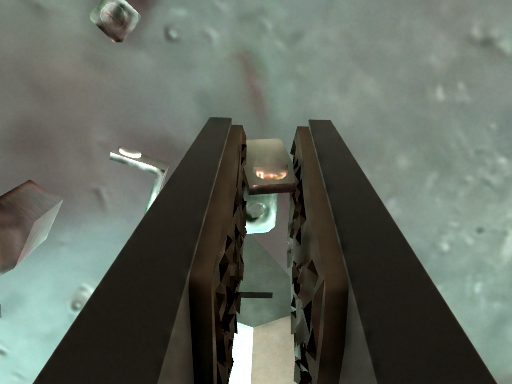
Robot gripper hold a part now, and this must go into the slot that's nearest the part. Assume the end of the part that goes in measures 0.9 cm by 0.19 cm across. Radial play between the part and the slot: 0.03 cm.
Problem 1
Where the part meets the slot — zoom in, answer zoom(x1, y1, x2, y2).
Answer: zoom(150, 100, 410, 360)
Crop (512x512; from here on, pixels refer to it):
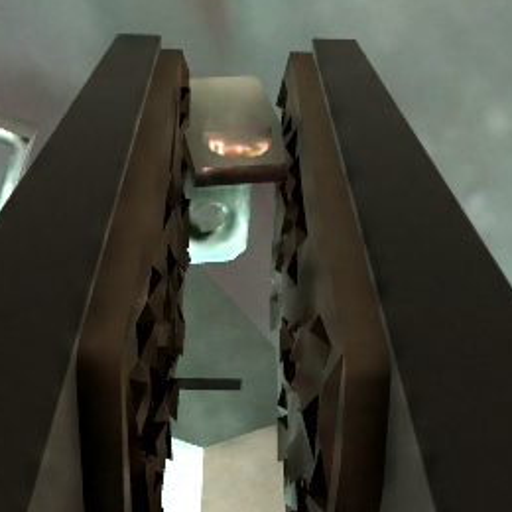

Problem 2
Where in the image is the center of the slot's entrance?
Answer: x=199, y=383

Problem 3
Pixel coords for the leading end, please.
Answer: x=203, y=256

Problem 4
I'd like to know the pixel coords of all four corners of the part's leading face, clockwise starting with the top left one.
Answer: x=161, y=254, x=241, y=247, x=244, y=258, x=164, y=265

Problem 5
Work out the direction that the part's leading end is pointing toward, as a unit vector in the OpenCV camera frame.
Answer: [-0.06, 0.80, 0.59]

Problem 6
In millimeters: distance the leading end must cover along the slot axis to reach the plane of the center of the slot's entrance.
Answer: 14 mm

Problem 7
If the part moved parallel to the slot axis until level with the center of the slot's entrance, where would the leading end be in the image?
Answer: x=198, y=368

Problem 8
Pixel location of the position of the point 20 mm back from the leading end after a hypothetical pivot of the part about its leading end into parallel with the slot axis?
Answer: x=211, y=77

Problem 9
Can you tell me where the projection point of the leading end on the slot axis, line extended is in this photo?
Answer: x=204, y=268

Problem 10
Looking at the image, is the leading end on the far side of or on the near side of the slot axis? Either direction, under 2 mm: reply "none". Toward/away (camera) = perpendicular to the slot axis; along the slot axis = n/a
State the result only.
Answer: Far side

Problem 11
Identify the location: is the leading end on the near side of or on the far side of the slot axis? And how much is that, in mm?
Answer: Far side, 3 mm

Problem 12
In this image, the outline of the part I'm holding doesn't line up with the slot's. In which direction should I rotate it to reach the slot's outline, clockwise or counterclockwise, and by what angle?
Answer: Clockwise, 9°.

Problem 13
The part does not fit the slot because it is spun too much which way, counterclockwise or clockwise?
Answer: counterclockwise

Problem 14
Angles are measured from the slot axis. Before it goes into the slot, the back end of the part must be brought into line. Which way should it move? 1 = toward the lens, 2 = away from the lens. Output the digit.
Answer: 2

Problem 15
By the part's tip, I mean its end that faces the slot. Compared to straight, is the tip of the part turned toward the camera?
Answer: No

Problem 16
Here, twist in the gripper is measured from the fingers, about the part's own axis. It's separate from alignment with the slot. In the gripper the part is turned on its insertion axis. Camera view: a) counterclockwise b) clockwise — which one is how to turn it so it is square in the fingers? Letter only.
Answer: b

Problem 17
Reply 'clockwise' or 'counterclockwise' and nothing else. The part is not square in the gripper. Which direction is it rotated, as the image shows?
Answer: counterclockwise

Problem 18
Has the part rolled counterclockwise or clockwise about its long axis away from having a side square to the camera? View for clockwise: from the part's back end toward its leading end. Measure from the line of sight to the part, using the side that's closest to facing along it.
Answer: Counterclockwise
